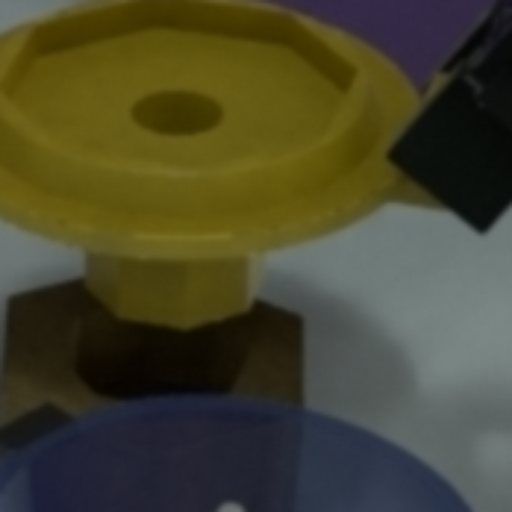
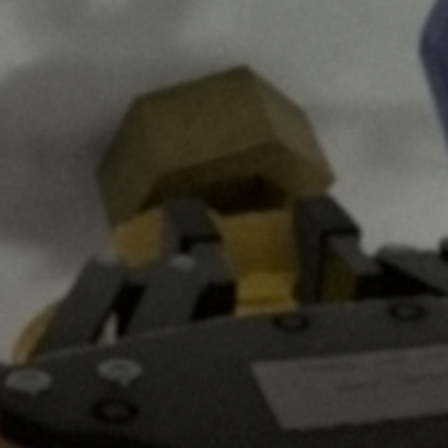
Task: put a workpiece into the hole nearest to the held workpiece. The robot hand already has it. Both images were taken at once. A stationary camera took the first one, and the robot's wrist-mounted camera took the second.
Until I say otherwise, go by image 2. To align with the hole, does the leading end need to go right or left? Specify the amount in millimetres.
13 mm right
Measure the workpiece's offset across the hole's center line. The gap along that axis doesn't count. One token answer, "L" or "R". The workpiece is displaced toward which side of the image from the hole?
L
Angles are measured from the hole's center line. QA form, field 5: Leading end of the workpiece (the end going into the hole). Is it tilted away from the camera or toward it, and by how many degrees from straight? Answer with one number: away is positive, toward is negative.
-3°
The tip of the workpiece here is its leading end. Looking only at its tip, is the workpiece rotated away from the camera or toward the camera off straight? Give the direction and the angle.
Toward the camera, 3°
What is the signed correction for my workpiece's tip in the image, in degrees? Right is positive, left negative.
-4°
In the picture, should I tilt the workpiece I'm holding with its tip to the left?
Yes
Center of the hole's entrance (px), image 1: (154, 353)
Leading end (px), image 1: (175, 282)
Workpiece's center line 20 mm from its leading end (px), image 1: (176, 160)
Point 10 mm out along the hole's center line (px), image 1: (159, 295)
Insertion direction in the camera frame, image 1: [-0.08, 0.82, 0.57]
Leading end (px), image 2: (167, 238)
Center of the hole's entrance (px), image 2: (227, 215)
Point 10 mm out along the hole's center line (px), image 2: (241, 252)
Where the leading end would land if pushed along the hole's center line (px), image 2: (163, 227)
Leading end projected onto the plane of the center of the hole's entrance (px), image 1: (173, 299)
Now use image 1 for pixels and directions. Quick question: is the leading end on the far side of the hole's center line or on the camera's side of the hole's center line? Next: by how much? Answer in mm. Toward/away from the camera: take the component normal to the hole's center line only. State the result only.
14 mm to the far side
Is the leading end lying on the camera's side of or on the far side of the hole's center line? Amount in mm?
14 mm to the far side
